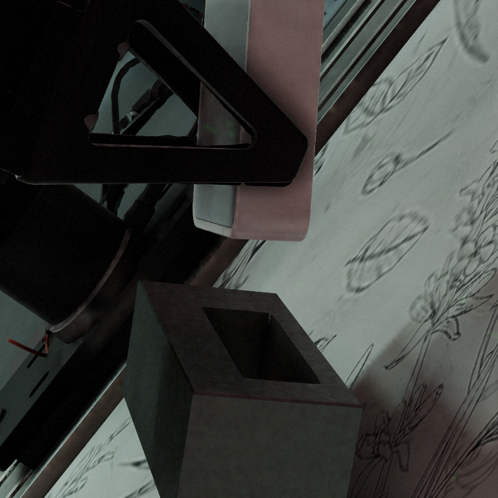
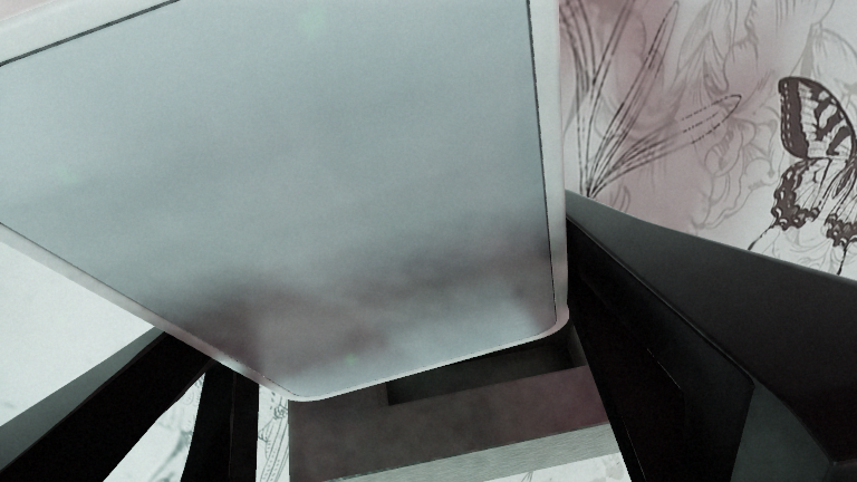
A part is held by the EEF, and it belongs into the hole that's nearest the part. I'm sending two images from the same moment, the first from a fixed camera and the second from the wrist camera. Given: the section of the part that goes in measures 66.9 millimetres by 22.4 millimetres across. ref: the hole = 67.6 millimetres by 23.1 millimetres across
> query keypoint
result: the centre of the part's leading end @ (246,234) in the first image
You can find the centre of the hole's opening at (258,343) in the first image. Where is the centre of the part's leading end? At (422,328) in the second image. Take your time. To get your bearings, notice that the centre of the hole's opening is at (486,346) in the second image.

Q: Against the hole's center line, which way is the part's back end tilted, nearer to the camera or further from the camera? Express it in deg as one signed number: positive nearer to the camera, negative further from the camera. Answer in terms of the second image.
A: +5

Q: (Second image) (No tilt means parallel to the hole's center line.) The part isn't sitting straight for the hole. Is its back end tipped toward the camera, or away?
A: Toward

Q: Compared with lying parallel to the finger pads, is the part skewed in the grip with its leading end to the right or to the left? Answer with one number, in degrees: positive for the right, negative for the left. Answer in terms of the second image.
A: +2

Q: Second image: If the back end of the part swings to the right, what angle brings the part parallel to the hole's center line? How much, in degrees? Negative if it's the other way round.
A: +10

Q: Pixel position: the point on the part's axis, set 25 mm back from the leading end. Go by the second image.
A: (392,284)

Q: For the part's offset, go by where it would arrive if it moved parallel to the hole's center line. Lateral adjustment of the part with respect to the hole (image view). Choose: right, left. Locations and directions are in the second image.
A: Right

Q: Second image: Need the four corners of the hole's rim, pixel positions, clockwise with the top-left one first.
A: (369,334), (582,292), (611,360), (378,408)

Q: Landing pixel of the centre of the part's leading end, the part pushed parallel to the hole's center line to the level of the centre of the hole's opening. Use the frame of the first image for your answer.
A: (232,323)

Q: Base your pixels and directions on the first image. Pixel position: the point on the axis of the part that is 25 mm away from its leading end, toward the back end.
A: (251,152)

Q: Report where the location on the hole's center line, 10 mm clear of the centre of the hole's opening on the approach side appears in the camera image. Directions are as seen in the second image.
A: (487,331)

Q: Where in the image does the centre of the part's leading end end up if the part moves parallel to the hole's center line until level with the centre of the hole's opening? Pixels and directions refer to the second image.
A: (429,373)

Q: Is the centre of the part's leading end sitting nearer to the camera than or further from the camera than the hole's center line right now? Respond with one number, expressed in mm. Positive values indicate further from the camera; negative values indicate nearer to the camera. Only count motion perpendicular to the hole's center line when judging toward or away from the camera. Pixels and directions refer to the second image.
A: -7.5

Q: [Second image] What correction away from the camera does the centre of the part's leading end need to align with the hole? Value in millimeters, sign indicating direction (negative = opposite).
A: +7.5

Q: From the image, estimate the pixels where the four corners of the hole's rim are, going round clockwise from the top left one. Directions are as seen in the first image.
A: (201,306), (271,313), (323,384), (243,378)

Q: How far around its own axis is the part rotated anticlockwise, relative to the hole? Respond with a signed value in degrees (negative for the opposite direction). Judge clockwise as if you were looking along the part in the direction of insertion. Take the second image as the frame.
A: 0

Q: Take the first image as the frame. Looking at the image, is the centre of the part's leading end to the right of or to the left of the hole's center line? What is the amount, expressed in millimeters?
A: 8.7 mm left

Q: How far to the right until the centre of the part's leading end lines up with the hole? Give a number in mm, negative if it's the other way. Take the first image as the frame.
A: +8.7
